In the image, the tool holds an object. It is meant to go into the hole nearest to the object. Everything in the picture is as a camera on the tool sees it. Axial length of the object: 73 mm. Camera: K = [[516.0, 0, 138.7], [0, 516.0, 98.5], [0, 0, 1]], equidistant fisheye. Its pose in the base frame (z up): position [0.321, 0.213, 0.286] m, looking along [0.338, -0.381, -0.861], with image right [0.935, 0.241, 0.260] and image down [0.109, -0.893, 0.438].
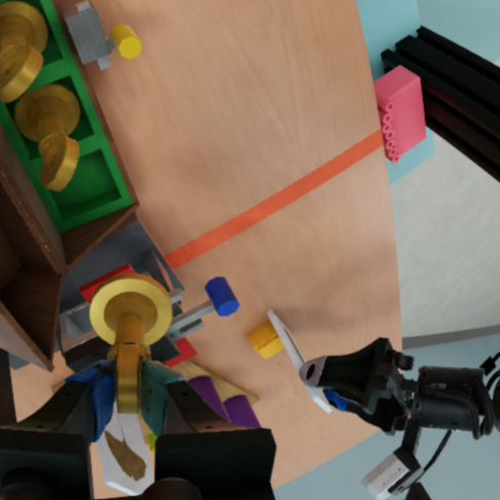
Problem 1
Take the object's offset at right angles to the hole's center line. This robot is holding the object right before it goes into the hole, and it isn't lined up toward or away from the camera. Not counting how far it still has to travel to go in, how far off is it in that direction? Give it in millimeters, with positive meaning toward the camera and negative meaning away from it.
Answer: -1.5 mm
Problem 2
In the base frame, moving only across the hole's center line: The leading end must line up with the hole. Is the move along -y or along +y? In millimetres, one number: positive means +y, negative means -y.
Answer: -1.1
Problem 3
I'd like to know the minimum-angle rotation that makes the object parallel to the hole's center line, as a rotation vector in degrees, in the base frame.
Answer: [18, 19, 0]
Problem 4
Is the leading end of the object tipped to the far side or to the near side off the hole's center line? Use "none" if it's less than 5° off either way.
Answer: far side
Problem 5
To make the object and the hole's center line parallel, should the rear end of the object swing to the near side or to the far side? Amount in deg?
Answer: 25° to the far side
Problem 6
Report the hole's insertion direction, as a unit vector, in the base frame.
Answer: [0.00, 0.00, -1.00]
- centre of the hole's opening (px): (80, 186)
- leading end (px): (130, 309)
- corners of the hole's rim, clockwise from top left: (36, 174), (101, 148), (122, 197), (62, 222)
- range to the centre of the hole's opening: 33.3 cm
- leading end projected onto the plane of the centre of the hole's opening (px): (90, 185)
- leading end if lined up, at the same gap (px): (118, 311)
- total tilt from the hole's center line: 26°
